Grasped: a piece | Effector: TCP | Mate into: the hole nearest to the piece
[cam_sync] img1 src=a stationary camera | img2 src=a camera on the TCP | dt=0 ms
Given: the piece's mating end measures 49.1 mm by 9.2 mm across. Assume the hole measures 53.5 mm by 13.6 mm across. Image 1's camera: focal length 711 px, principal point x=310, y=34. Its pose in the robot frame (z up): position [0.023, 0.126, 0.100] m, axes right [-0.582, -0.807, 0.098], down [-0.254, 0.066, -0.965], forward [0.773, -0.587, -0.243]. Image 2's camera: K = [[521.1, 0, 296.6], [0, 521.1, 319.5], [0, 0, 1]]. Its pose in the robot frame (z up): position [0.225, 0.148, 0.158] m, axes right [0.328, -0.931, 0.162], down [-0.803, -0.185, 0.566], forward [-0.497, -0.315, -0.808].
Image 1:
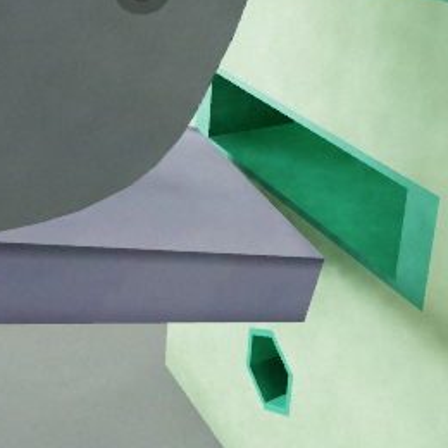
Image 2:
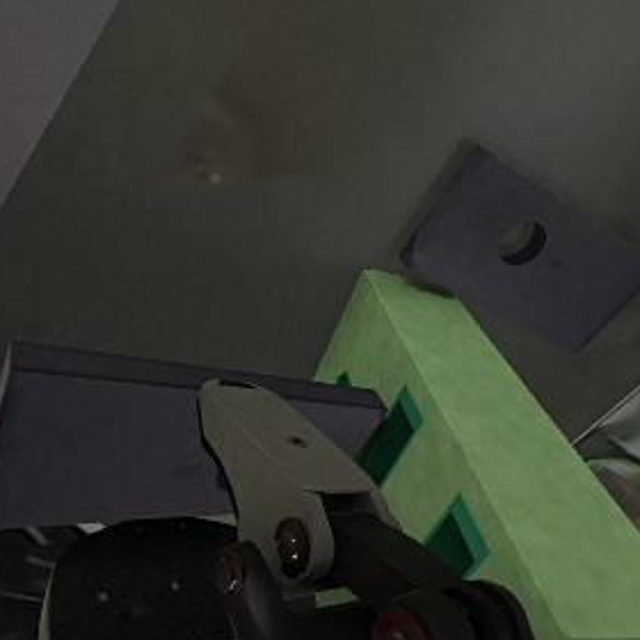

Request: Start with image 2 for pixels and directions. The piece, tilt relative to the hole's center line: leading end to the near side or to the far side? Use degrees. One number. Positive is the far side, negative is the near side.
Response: 15
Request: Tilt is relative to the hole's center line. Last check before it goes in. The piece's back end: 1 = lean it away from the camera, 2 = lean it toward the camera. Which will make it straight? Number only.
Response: 1
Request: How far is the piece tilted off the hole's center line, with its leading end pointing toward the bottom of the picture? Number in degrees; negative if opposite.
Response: -5
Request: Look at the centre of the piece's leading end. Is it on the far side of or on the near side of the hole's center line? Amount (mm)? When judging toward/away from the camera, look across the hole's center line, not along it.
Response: far side, 4.5 mm
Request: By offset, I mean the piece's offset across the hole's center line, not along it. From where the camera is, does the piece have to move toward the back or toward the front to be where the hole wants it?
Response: front
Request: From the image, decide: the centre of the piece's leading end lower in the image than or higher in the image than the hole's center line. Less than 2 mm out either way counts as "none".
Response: higher
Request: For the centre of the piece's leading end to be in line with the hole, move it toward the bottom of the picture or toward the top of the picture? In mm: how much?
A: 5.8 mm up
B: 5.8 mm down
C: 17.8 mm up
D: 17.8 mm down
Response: B
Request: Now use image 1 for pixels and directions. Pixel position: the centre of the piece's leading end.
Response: x=240, y=207
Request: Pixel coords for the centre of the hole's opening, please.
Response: x=288, y=158
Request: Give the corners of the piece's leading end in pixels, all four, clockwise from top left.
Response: x=196, y=127, x=325, y=258, x=304, y=322, x=183, y=172
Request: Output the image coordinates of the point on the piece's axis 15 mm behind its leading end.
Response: x=151, y=200
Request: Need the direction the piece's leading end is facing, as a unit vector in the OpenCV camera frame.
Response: [0.83, 0.20, 0.53]
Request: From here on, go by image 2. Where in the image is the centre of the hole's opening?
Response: x=370, y=473
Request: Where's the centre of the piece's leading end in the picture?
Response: x=344, y=451
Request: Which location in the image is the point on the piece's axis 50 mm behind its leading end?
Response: x=206, y=451
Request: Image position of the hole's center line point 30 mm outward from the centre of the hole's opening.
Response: x=284, y=464
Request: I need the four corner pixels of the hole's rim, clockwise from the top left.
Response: x=399, y=398, x=414, y=431, x=345, y=541, x=336, y=507
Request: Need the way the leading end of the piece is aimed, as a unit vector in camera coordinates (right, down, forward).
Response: [0.82, 0.14, 0.56]
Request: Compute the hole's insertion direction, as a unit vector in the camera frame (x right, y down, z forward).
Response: [0.93, 0.18, 0.32]
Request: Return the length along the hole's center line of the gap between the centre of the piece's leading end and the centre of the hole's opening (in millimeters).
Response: 7.9 mm
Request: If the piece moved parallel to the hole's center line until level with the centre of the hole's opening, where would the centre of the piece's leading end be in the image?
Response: x=365, y=454
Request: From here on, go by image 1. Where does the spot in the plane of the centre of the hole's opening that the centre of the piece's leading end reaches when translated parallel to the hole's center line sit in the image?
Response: x=282, y=197
